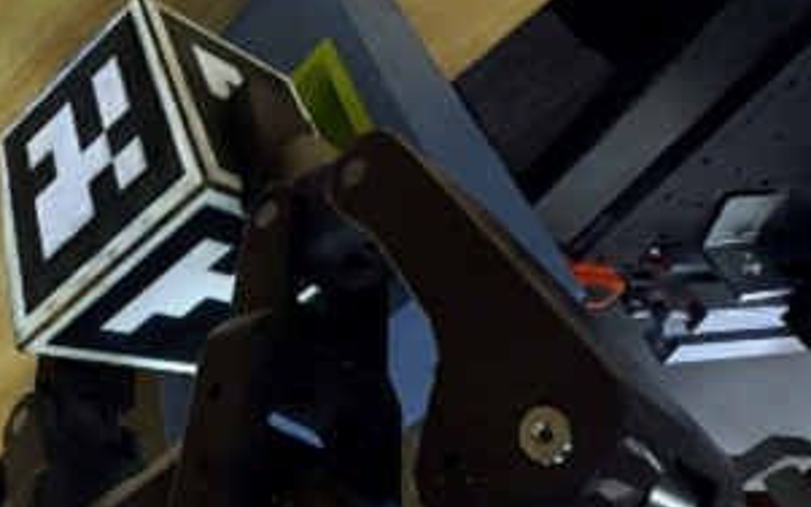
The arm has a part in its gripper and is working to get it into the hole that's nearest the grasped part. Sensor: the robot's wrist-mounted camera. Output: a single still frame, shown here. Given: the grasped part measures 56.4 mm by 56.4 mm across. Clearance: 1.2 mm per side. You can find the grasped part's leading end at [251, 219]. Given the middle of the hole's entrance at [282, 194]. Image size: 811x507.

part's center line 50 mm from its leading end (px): [103, 166]
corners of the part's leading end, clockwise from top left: [155, 197], [289, 76], [378, 247], [208, 377]
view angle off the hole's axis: 53°
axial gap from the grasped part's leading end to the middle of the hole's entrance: 11.8 mm
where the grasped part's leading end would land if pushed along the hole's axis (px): [284, 231]
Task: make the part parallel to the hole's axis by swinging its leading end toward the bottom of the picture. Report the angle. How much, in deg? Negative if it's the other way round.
0
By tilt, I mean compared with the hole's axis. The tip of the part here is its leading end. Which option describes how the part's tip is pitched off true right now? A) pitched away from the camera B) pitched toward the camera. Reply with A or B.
A
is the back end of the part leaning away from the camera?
no
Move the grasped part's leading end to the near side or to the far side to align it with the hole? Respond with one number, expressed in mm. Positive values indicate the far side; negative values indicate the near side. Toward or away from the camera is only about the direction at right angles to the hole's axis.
6.6
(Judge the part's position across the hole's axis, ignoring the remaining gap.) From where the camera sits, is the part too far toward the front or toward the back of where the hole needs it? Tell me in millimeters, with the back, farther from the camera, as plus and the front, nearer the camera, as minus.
-6.6 mm
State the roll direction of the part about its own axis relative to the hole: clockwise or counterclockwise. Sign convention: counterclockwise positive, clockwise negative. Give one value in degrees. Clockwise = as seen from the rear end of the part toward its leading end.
0
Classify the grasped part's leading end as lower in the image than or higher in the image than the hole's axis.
lower
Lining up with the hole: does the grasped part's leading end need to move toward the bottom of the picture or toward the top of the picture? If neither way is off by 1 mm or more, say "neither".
up
